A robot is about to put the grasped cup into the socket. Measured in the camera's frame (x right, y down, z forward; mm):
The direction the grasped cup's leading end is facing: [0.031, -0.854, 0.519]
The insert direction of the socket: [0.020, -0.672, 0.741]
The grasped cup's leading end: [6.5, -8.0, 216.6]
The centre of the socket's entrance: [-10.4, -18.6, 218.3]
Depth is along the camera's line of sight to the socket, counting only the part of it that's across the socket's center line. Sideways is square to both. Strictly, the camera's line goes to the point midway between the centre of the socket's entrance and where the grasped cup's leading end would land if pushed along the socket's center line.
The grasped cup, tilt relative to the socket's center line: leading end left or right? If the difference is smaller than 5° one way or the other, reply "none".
none

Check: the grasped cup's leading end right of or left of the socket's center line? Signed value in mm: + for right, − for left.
17.3

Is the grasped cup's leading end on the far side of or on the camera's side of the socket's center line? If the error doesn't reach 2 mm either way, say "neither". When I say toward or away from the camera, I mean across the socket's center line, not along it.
Far side

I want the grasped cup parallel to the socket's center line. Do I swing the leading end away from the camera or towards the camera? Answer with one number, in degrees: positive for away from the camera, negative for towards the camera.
17
